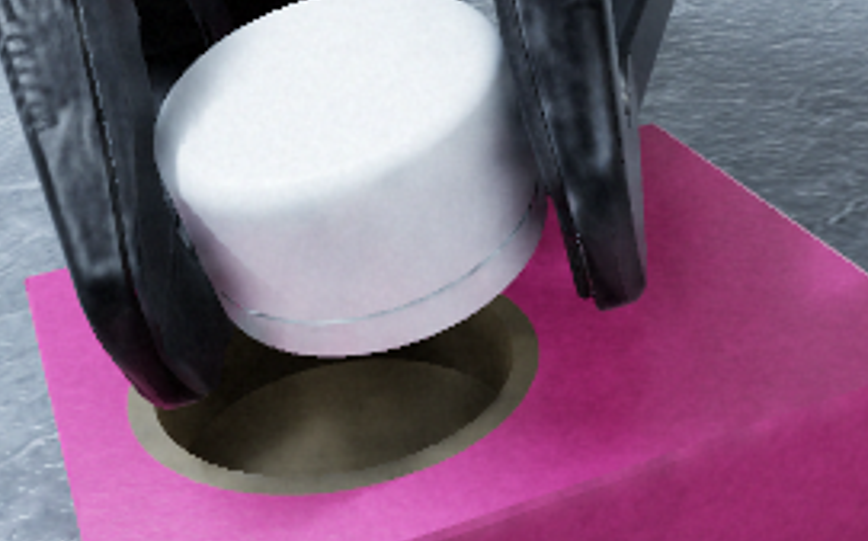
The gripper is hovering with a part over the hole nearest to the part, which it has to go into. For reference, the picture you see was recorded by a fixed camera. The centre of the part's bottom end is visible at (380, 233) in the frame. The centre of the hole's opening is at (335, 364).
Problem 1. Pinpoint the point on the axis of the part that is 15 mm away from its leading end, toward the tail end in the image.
(328, 93)
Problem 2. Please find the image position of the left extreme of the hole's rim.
(153, 393)
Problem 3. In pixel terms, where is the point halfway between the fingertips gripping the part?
(377, 294)
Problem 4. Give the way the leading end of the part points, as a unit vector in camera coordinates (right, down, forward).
[0.20, 0.70, 0.68]
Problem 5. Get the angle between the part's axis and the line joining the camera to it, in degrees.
52°
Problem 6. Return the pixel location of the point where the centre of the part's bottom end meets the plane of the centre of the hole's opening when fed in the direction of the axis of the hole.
(395, 333)
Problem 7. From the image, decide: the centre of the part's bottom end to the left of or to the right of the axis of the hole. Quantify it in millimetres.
Right, 5.7 mm
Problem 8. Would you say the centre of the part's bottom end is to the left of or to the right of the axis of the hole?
Right
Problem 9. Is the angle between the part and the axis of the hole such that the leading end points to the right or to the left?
Right
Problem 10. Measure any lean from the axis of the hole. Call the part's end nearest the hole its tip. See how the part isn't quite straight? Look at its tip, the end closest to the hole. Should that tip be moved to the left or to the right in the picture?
Left
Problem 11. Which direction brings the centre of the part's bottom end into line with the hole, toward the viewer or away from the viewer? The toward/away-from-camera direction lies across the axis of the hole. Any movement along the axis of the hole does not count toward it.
Toward
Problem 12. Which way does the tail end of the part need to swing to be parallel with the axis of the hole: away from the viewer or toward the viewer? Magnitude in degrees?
Away, 11°
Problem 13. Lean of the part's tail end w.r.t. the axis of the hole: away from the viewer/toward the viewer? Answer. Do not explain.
Toward
